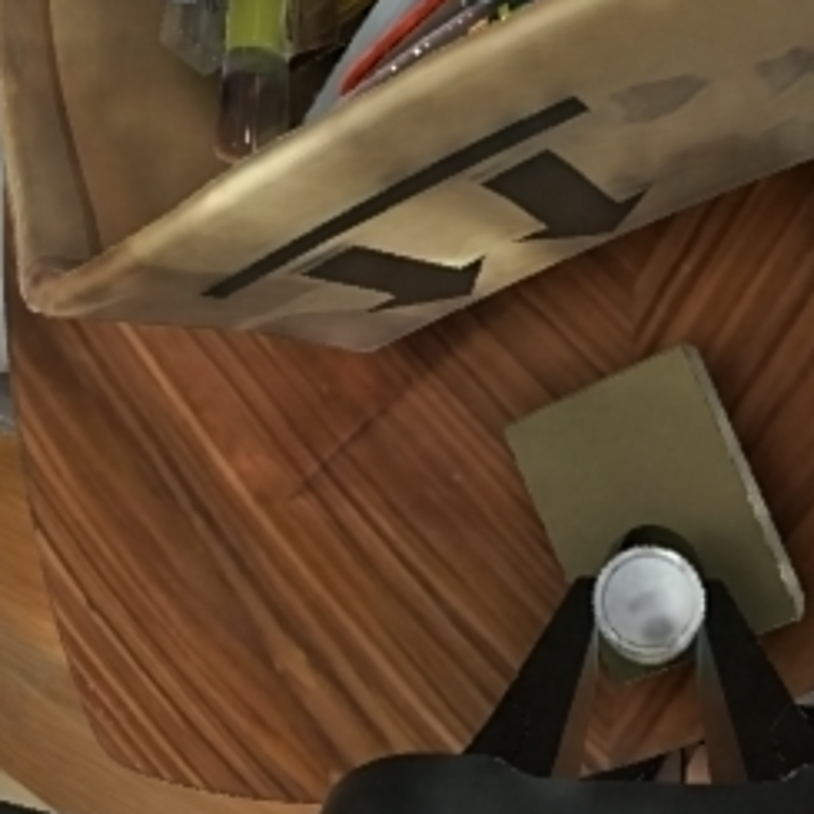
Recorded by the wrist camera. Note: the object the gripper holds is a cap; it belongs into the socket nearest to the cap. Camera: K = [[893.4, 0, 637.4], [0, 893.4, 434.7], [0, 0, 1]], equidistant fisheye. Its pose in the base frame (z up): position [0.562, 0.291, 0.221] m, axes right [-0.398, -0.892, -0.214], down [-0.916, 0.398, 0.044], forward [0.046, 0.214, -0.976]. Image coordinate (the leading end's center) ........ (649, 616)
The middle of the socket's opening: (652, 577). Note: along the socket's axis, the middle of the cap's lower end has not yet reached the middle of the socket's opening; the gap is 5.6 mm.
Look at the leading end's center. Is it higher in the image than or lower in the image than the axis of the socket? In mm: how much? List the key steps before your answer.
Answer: Leading end at (649, 616), socket at (652, 577)
Gap along the axis ≈ 5.6 mm
Pushed straight in, it lands at (654, 609)
Its miss has a component of 32.0 px toward the bottom of the picture
Scale that way ≈ 4.86 px/mm
Offset = 32.0 / 4.86 = 6.6 mm
Answer: Lower, 6.6 mm

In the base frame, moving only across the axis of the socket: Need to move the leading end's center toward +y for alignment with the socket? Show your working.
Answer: Move to the right ≈ -0.5 mm, along [-0.41, -0.91, 0.00]
Move toward the bottom of the picture ≈ -6.6 mm, along [-0.91, 0.41, 0.00]
y: -0.5 × -0.91 + -6.6 × 0.41 = -2.3 mm
Answer: No

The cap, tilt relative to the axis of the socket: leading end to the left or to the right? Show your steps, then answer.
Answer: Leading end at (649, 616)
20 mm back along its center line: (650, 603)
If it were straight, that would be at (625, 643)
The difference has a component of 22.8 px to the right
At about 5.67 px/mm, that's 22.8 / 5.67 = 4.0 mm
Its back end leans asin(4.0 / 20) = 12° that way, so its leading end points to the left
Answer: Left

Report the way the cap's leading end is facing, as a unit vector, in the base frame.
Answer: [-0.23, 0.32, -0.92]

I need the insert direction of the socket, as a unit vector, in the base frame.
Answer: [0.00, 0.00, -1.00]

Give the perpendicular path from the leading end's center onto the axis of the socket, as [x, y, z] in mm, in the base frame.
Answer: [6.2, -2.2, 0.0]

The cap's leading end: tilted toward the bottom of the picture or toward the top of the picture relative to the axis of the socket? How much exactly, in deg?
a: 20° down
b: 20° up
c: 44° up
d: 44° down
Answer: a

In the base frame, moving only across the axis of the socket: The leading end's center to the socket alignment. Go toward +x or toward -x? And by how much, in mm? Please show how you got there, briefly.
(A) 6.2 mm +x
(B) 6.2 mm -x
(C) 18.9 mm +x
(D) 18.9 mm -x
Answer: Move to the right ≈ -0.5 mm, along [-0.41, -0.91, 0.00]
Move toward the bottom of the picture ≈ -6.6 mm, along [-0.91, 0.41, 0.00]
x: -0.5 × -0.41 + -6.6 × -0.91 = 6.2 mm
Answer: A

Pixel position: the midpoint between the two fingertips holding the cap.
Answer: (639, 595)

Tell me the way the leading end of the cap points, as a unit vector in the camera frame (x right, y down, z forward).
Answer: [0.00, 0.30, 0.95]
